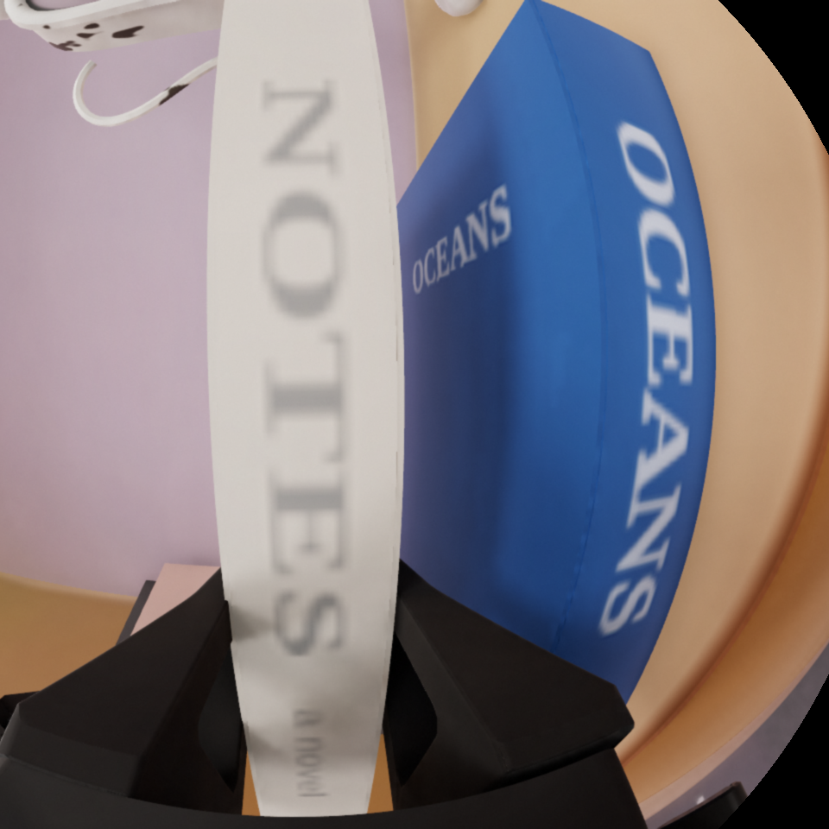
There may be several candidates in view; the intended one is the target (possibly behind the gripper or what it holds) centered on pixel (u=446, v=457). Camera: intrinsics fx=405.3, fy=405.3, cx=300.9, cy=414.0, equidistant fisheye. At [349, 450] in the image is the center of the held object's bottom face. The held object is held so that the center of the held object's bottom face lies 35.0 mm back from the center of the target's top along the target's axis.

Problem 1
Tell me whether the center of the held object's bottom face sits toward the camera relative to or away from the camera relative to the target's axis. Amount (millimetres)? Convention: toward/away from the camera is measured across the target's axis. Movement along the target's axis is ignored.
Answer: Away, 7 mm
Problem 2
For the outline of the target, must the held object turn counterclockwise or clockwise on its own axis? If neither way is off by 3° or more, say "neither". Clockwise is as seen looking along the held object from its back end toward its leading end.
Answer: neither
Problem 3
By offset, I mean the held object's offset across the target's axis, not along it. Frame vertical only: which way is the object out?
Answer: Toward the top
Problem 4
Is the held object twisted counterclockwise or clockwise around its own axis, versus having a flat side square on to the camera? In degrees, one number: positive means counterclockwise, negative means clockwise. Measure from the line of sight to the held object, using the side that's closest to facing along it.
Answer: -12
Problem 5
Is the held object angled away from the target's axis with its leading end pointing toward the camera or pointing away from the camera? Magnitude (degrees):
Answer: Toward, 1°
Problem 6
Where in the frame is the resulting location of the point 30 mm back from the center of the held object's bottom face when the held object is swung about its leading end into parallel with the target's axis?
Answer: [268, 450]
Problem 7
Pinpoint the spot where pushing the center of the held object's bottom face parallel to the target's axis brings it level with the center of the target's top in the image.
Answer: [440, 449]
